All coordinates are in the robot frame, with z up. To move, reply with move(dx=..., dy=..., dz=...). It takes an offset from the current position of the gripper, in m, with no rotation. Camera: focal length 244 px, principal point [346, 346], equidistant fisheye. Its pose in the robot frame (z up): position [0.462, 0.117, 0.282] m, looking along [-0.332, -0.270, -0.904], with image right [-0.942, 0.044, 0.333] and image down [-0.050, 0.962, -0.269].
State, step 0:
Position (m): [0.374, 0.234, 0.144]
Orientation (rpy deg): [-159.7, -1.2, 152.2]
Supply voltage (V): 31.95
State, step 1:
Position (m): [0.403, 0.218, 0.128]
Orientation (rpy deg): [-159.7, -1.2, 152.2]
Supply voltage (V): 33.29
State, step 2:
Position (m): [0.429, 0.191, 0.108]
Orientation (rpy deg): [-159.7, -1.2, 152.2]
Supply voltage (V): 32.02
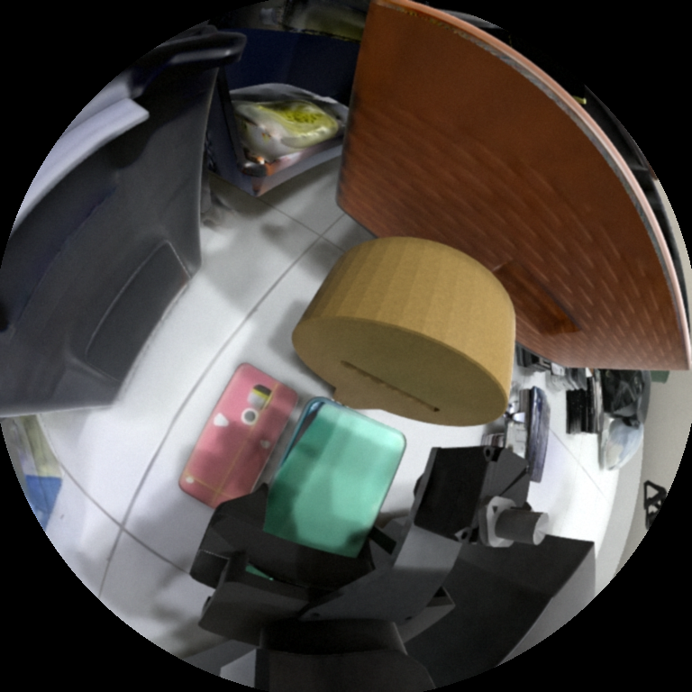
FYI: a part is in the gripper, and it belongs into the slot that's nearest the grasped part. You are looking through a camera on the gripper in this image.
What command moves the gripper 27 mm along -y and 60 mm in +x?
move(dx=0.060, dy=-0.027, dz=0.000)
